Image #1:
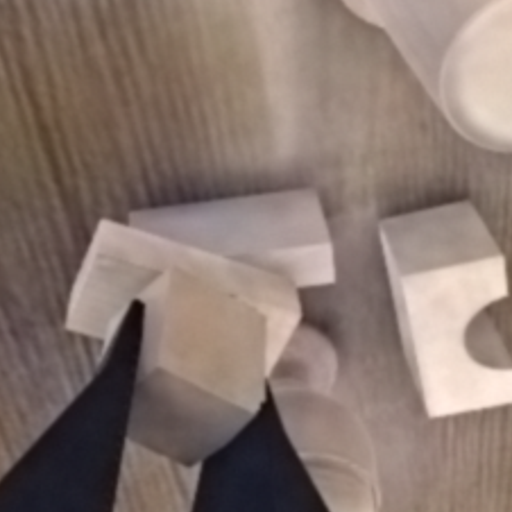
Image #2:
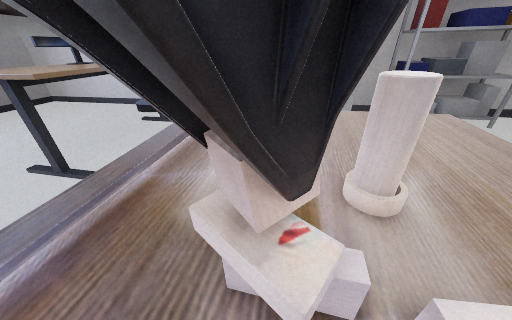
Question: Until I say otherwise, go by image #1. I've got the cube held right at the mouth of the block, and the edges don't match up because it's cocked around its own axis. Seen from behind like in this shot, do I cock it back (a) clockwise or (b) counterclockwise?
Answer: b

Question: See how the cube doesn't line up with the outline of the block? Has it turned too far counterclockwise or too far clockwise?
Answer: clockwise

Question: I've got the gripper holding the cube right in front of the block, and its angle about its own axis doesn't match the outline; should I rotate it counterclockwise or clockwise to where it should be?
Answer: Rotate it 12° counterclockwise.

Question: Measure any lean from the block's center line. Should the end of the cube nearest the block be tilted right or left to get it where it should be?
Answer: left

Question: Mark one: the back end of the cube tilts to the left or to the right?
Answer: left

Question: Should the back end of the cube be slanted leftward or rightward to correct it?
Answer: It should be slanted rightward.

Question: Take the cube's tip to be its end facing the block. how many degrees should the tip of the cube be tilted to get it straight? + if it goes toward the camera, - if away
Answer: -6°

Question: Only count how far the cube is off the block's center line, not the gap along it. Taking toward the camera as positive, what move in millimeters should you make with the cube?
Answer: -9 mm

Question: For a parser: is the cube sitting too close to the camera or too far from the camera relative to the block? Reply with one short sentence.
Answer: It is too close to the camera.

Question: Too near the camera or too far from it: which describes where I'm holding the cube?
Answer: Too near the camera.
